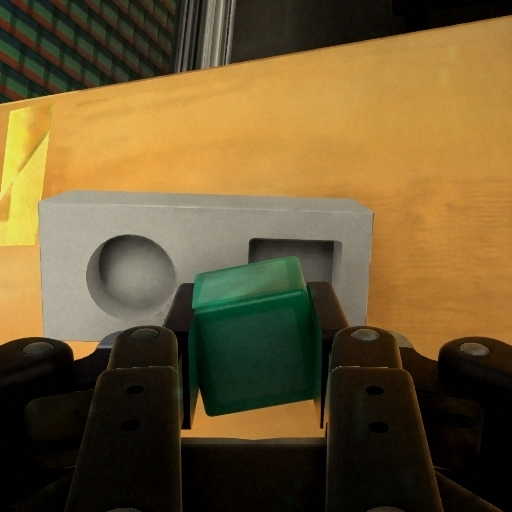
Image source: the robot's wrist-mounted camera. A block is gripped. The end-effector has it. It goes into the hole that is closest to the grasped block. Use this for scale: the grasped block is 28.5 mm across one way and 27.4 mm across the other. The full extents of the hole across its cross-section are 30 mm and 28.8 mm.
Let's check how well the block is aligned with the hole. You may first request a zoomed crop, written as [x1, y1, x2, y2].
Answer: [130, 170, 430, 470]
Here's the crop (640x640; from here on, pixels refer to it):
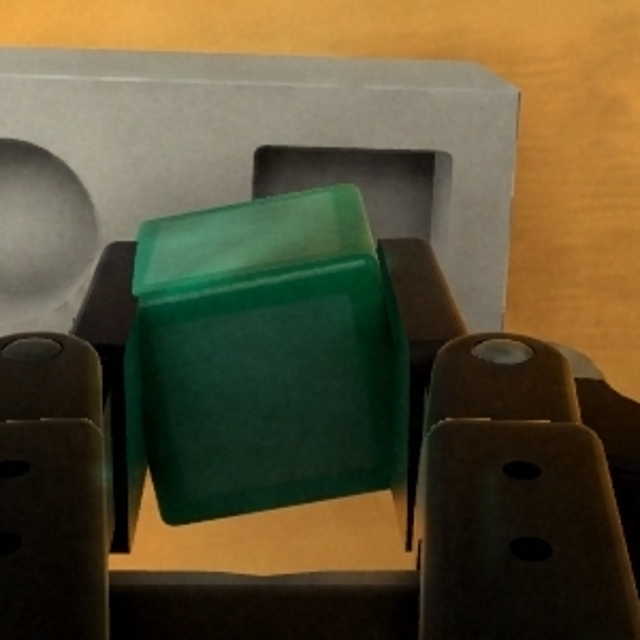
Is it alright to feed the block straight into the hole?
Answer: No. Tilt the block's back end 4° toward the top of the picture, pivoting on its leading end. Turn it 13° clockwise, as seen from its back end. Shift the block 13.2 mm to the right. Then guide it straight in.
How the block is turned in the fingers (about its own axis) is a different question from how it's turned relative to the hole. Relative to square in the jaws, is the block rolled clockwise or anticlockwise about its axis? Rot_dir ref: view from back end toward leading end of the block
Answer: anticlockwise
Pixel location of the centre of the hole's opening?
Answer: [349, 241]
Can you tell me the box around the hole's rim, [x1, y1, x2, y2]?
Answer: [247, 144, 453, 334]
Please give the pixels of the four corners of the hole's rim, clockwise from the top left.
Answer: [253, 144], [453, 150], [441, 334], [247, 329]
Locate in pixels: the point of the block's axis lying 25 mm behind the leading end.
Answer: [266, 381]
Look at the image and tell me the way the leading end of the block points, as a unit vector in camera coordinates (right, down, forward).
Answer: [0.00, -0.27, 0.96]
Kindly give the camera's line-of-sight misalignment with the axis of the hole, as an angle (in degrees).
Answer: 15°
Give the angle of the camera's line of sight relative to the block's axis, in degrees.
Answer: 21°
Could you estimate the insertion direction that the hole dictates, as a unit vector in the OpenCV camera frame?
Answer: [-0.02, -0.20, 0.98]
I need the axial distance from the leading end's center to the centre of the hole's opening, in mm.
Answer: 30.4 mm
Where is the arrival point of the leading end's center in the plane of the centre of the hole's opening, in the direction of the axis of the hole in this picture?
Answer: [262, 241]
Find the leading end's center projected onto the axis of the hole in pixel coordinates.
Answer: [369, 299]
